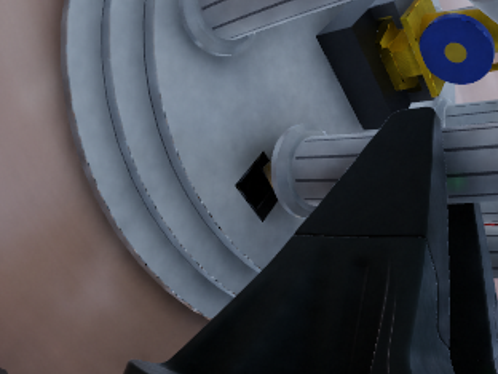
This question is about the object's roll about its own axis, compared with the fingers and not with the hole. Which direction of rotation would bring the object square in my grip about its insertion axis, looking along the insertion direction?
Counterclockwise
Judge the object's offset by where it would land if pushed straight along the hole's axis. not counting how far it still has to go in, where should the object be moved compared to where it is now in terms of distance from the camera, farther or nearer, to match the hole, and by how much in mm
nearer, 4.1 mm
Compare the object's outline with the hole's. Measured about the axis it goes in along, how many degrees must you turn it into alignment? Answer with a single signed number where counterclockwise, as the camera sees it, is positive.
+9 degrees
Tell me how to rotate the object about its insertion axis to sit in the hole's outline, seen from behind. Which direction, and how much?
Counterclockwise, 9 degrees
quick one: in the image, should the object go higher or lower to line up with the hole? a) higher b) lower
b
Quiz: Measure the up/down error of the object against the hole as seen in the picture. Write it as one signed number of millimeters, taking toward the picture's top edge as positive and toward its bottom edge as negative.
+4.6 mm
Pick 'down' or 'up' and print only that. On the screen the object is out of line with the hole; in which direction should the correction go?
down
